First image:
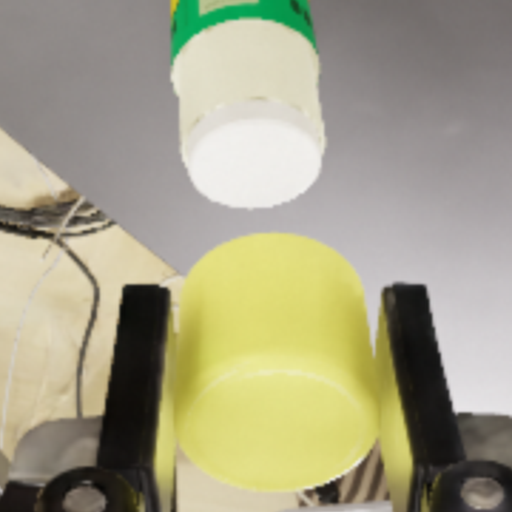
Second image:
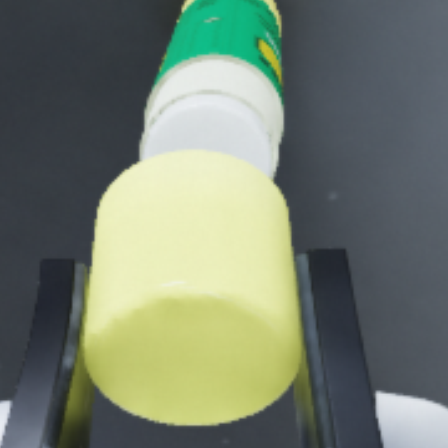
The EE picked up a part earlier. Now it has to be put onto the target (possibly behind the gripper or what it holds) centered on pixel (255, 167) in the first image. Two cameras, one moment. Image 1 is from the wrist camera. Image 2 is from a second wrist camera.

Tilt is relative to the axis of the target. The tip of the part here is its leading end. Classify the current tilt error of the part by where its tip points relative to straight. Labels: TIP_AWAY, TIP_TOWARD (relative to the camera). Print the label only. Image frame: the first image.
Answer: TIP_AWAY

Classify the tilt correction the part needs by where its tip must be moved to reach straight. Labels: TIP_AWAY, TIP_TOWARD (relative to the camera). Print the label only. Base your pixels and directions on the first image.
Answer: TIP_TOWARD

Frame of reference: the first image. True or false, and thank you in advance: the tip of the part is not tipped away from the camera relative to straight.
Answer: False

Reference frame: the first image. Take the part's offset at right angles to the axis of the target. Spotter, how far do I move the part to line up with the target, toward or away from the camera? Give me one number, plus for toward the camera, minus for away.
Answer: +1.6 mm

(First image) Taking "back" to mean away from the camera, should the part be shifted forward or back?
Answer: forward

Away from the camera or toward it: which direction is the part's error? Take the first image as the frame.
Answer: Away from the camera.

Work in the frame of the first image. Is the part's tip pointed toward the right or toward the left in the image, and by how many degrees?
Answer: Toward the right, 3°
